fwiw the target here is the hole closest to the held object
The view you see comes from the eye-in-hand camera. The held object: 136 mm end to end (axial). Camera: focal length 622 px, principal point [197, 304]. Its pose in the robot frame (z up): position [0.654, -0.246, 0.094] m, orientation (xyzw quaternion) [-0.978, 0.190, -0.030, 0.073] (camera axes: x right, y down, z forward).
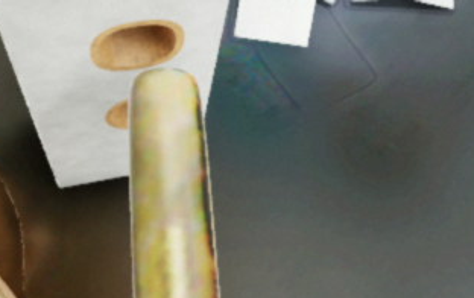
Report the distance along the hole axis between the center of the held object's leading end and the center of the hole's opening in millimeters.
8.9 mm
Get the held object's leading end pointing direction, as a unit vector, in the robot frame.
[0.32, 0.95, 0.01]
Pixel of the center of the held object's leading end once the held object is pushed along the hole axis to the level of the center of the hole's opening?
[152, 29]
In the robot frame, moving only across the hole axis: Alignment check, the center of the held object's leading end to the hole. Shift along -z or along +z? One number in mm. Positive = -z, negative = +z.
+4.2
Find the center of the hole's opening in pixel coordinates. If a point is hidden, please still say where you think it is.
[137, 46]
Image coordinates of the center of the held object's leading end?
[163, 77]
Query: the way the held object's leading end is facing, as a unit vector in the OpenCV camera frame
[-0.06, -0.99, 0.14]
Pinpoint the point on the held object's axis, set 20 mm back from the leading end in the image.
[170, 192]
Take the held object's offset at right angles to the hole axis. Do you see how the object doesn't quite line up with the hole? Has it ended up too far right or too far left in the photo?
It's ended up too far right.
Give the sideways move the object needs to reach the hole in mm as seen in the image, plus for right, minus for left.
-3.1 mm
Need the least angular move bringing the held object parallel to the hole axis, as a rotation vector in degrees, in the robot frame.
[-1, 0, 9]
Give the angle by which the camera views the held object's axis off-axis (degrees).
62
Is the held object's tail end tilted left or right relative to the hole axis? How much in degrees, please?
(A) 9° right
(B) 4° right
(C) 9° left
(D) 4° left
C
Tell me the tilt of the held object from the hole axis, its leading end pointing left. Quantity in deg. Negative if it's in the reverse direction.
-9
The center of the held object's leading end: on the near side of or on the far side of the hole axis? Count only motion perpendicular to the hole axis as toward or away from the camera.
near side
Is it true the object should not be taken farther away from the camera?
No
